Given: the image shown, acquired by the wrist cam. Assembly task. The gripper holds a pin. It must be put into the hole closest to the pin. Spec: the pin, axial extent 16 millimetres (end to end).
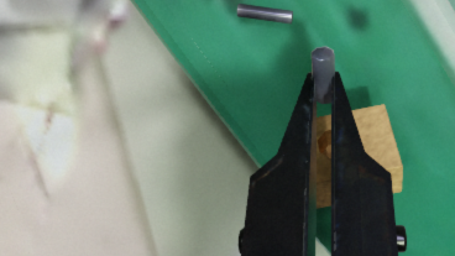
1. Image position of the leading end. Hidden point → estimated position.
(324, 96)
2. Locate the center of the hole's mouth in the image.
(335, 143)
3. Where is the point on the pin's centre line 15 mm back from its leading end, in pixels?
(322, 55)
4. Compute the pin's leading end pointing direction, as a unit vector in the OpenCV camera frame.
[0.02, 0.68, 0.73]
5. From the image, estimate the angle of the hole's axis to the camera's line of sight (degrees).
30.8°
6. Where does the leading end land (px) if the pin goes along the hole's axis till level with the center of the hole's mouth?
(334, 150)
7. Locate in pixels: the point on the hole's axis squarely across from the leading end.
(325, 88)
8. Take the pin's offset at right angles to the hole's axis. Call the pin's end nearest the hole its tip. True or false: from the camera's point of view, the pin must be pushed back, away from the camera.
True
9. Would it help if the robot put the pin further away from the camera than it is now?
Yes
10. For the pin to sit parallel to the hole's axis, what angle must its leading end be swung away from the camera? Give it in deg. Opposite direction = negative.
5.4
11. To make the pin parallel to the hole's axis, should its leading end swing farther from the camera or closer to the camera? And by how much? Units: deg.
farther, 5.4°
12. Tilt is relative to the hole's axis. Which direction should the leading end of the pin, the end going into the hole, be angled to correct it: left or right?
right
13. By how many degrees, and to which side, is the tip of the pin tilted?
5.2° to the left
